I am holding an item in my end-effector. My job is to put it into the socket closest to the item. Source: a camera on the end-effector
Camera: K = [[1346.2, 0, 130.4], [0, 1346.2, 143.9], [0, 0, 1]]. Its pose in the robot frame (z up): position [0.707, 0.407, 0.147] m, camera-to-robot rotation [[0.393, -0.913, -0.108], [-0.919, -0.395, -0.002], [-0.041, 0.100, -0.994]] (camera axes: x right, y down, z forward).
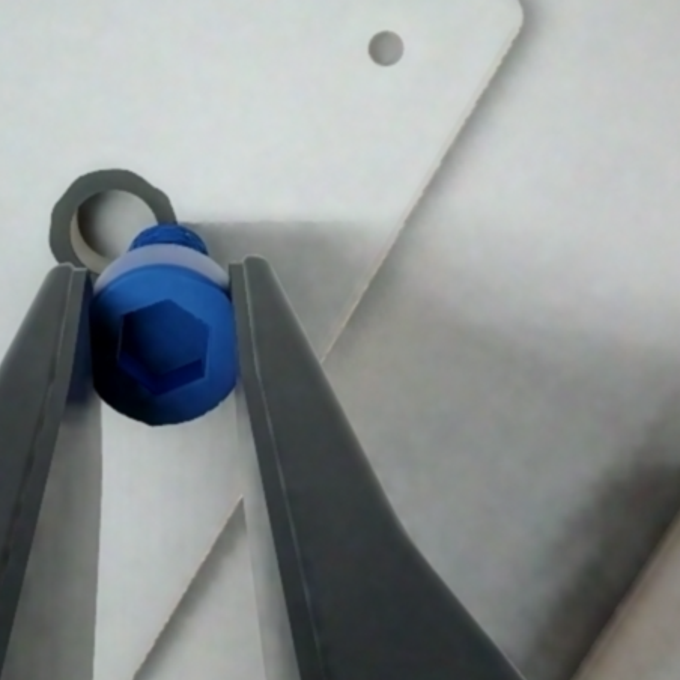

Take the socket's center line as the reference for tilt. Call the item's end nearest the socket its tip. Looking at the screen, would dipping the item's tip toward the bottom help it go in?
Yes
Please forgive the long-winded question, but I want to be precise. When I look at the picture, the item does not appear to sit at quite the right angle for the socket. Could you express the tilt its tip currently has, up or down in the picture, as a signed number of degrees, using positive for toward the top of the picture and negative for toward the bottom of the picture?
+2°
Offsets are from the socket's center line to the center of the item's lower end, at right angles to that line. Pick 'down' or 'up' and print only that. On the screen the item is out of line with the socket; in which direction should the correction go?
up
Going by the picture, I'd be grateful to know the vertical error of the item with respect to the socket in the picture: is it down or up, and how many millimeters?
Down, 2.7 mm
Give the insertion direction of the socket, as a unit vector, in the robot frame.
[0.00, 0.00, -1.00]
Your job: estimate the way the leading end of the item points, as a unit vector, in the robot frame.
[0.03, 0.02, -1.00]
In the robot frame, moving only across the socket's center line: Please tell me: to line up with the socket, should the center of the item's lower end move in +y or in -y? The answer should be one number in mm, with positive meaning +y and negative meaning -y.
5.9
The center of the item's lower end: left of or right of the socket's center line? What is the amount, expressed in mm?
right, 5.3 mm
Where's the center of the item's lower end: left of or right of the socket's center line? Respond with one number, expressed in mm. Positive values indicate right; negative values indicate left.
5.3
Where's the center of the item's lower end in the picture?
(167, 263)
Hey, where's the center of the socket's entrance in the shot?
(113, 234)
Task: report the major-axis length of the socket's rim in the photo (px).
90 px
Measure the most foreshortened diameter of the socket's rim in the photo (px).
87 px
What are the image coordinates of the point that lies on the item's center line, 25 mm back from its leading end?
(163, 334)
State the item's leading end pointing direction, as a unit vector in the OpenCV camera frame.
[0.04, -0.14, 0.99]
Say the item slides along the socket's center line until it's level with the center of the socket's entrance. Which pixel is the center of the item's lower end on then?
(167, 261)
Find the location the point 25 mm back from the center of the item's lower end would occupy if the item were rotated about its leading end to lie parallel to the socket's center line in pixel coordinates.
(163, 323)
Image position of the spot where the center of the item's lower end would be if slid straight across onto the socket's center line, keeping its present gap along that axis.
(113, 236)
